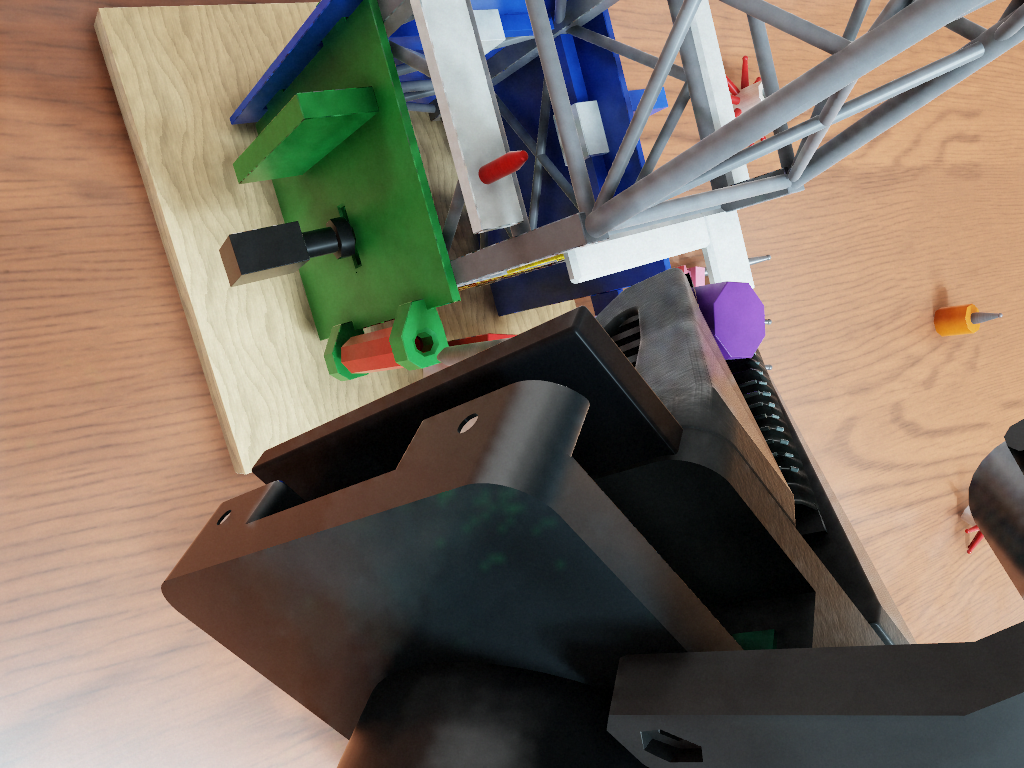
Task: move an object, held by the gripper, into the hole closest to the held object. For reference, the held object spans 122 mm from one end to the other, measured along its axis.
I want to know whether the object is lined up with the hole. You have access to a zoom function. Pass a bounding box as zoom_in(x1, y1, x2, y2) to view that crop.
zoom_in(370, 300, 480, 410)
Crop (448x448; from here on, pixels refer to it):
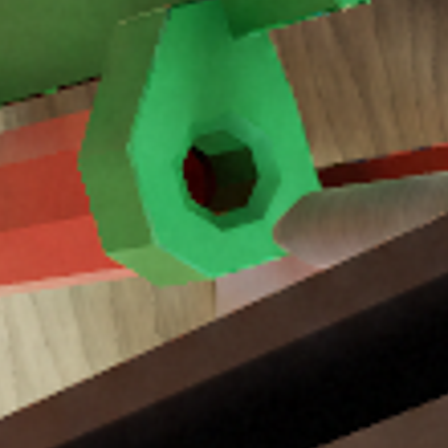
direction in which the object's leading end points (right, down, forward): [-0.56, 0.03, 0.83]
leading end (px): (283, 233)
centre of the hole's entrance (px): (227, 170)
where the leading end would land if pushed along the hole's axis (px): (237, 241)
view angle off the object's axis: 29°
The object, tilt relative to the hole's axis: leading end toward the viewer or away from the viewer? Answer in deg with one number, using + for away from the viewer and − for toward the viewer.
-1
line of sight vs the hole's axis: 28°
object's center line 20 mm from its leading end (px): (414, 217)
